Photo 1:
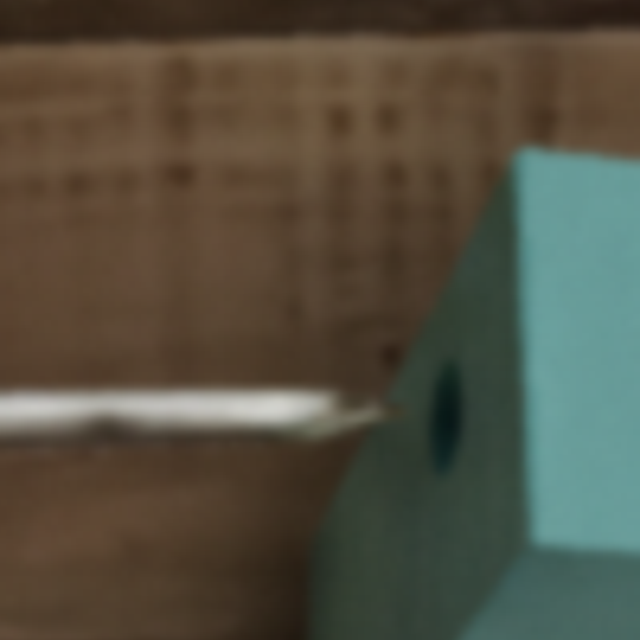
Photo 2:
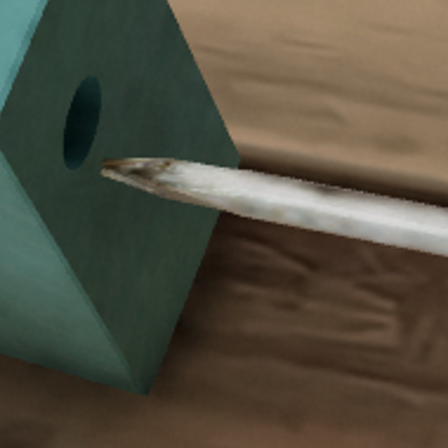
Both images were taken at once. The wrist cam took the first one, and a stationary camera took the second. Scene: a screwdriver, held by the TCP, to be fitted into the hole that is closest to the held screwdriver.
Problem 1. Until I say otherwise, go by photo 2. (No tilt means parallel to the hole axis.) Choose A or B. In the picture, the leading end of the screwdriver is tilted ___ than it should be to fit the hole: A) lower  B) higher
A
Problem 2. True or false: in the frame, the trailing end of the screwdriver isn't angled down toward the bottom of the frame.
True
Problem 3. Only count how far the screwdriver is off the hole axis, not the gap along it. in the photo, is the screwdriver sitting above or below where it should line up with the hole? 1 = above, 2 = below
2
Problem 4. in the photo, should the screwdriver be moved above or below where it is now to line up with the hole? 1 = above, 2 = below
1
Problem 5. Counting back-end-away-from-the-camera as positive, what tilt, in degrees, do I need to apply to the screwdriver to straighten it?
-4 degrees
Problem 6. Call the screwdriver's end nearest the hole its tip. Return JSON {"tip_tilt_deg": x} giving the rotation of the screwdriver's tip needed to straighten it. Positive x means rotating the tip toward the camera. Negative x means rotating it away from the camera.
{"tip_tilt_deg": -4}
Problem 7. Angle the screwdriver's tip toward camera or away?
away
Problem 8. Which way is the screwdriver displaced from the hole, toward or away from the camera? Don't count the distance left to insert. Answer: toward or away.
away
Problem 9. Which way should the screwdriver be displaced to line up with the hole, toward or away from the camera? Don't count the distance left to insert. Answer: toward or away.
toward
